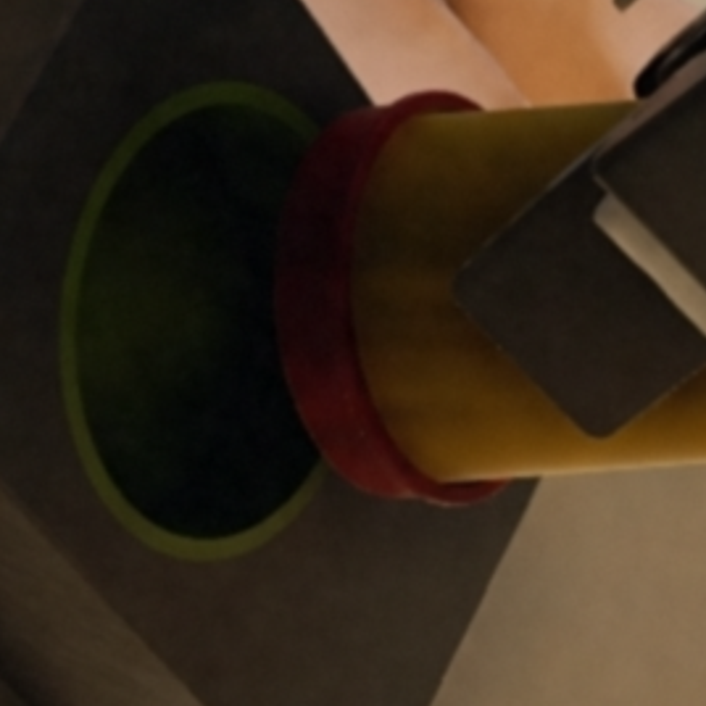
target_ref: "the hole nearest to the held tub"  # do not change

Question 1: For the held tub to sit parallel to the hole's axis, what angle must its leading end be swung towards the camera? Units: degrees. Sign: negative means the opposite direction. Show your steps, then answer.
If it were straight, the held tub would be seen about 52° from end-on
It's seen about 57° from end-on
Its tail end leans 57 - 52 = 5° further from the camera, so its leading end points nearer to the camera
Final answer: -5
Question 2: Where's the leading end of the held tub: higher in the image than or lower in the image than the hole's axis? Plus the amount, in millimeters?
3.7 mm higher
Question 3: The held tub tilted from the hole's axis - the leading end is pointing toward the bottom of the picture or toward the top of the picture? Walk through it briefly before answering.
Leading end at [381, 303]
10 mm back along its center line: [460, 297]
If it were straight, that would be at [456, 310]
The difference has a component of 13.1 px toward the top of the picture
At about 9.46 px/mm, that's 13.1 / 9.46 = 1.4 mm
Its tail end leans asin(1.4 / 10) = 8° that way, so its leading end points toward the bottom of the picture
Final answer: Down
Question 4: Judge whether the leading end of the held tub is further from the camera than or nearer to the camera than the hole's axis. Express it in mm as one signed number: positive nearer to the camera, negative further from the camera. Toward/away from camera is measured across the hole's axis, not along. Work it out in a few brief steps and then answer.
Leading end at [381, 303], hole at [224, 323]
Gap along the axis ≈ 4.9 mm
Pushed straight in, it lands at [345, 300]
Its miss has a component of 118.8 px further from the camera
Scale that way ≈ 5.95 px/mm
Offset = 118.8 / 5.95 = 20.0 mm
Final answer: -20.0
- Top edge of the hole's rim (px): [243, 104]
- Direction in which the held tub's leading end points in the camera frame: [-0.85, 0.01, 0.53]
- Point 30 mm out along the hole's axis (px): [455, 346]
